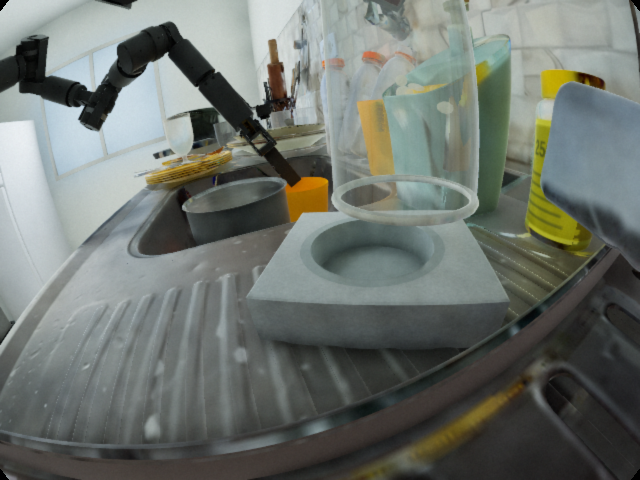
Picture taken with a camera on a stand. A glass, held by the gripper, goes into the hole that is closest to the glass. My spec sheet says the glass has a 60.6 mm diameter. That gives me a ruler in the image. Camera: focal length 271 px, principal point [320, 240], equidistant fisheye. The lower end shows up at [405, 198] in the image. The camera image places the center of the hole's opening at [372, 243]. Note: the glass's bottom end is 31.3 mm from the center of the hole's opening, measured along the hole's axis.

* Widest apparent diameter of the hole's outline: 124 px
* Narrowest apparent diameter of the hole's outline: 60 px
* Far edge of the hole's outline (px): [374, 218]
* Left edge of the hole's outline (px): [312, 242]
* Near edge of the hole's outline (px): [368, 279]
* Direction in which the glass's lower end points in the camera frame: [0.10, 0.90, 0.43]
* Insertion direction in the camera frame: [0.11, 0.89, 0.45]
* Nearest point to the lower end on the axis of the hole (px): [369, 185]
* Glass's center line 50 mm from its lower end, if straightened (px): [399, 73]
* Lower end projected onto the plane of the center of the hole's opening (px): [403, 263]
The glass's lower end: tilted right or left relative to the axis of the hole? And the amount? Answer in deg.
Left, 1°
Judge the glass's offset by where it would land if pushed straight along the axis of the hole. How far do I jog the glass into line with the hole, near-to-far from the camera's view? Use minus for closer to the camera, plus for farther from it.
+20 mm
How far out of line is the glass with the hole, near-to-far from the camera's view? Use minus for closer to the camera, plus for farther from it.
-20 mm
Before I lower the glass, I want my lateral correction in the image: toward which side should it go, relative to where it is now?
The left.
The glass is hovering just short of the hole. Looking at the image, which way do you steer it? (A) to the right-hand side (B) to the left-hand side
B
